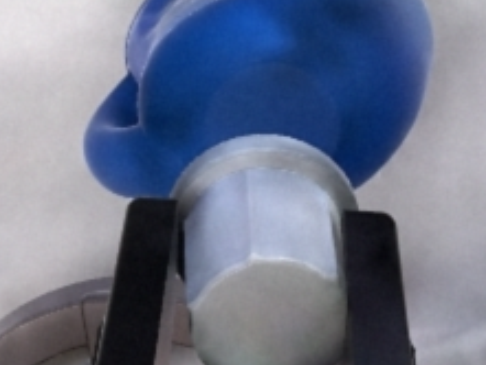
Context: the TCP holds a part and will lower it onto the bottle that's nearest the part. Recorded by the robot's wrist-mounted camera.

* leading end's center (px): (261, 217)
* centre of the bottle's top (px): (270, 128)
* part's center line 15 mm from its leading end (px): (267, 283)
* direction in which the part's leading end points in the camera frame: [-0.02, -0.36, 0.93]
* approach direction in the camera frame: [0.07, -0.19, 0.98]
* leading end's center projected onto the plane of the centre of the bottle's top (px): (269, 137)
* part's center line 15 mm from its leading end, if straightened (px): (257, 264)
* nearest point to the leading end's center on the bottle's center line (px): (263, 206)
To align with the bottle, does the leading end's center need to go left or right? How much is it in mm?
0.0 mm
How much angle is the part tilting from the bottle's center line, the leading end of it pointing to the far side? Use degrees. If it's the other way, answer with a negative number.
-10
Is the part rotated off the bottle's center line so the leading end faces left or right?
left
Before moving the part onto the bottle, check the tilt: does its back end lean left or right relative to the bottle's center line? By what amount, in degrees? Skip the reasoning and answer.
6 degrees right
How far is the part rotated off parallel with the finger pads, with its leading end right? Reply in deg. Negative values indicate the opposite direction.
-4
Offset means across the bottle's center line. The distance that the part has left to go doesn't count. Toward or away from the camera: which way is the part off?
Away from the camera
